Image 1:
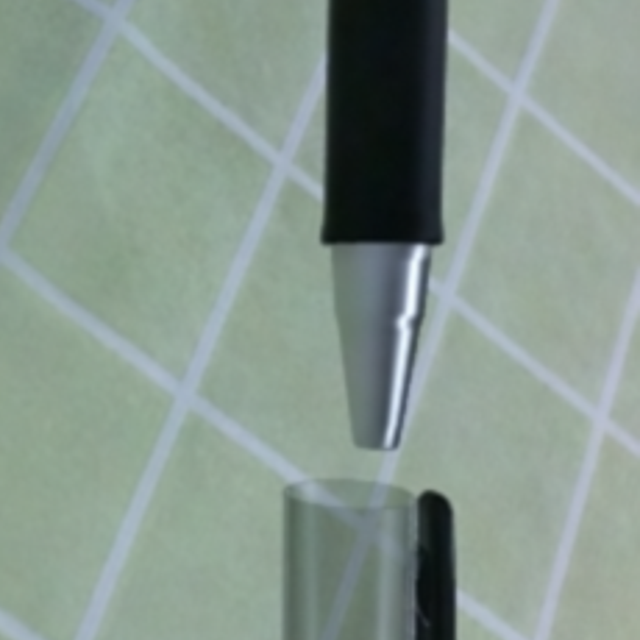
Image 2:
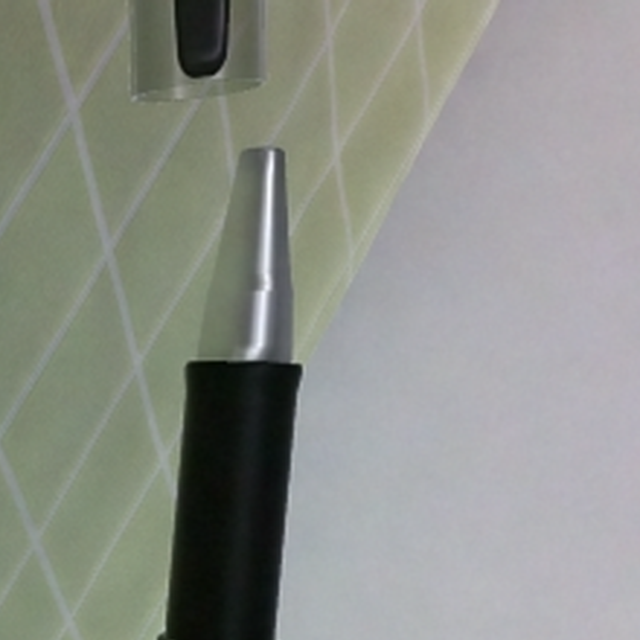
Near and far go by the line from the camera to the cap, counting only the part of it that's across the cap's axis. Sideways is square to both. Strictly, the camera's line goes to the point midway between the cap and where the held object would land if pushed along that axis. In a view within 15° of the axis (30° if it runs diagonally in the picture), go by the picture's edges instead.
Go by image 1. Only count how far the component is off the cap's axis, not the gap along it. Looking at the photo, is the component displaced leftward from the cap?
No

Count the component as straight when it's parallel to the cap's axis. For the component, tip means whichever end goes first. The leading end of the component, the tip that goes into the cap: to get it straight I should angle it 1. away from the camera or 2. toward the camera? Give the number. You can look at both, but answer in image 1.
1

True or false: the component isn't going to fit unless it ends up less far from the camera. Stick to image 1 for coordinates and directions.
False

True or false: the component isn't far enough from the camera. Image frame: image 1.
True

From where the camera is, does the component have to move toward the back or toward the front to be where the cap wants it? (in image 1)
back
